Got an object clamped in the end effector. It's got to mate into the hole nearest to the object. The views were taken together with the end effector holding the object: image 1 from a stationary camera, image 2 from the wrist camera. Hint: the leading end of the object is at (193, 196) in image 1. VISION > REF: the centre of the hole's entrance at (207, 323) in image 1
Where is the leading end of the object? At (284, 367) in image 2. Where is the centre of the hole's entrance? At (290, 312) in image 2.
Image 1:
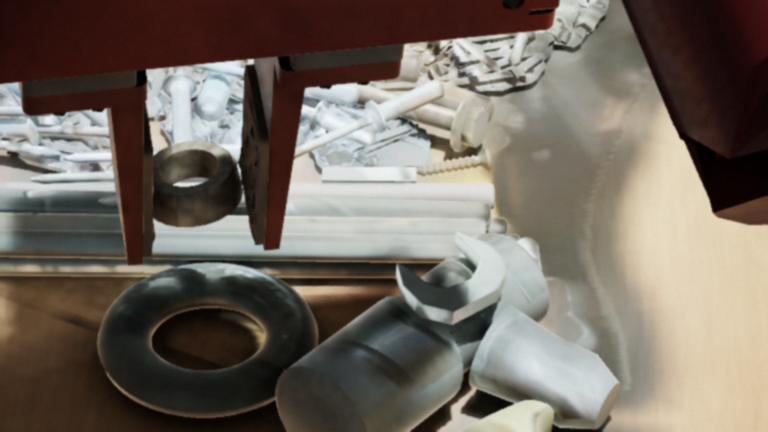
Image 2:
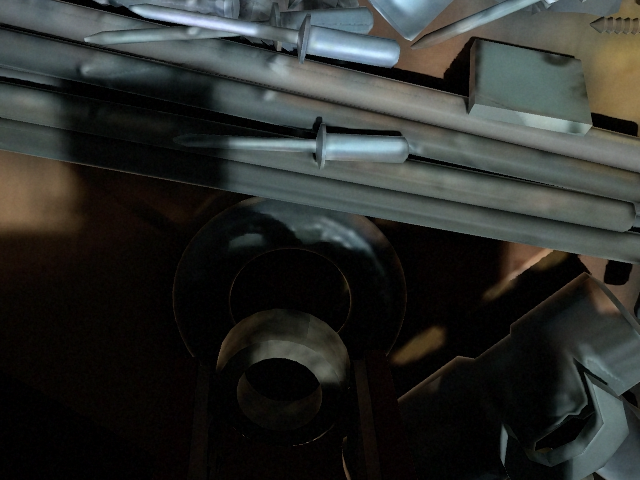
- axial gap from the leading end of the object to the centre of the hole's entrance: 32.6 mm
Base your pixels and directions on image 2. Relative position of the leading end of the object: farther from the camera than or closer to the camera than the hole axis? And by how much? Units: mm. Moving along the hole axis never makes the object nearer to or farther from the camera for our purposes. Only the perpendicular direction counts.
closer, 7.0 mm
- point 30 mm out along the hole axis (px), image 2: (290, 392)
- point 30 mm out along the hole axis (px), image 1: (202, 223)
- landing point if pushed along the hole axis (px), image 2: (285, 283)
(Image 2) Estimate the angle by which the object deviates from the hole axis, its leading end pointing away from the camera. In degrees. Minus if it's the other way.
1
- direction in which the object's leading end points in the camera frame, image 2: [0.05, -0.37, 0.93]
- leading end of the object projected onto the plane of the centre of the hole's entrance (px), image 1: (199, 304)
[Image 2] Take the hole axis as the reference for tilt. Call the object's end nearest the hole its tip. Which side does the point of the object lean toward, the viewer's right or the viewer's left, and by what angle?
The viewer's right, 5°
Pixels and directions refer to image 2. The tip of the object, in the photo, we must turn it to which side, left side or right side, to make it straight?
left
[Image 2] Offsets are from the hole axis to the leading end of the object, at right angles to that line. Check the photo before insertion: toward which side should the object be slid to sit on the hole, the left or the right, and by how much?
The right, 1.1 mm
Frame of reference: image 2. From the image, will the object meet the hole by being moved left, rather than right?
No
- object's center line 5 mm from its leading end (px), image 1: (190, 179)
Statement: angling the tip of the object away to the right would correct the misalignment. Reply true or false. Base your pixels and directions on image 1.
false
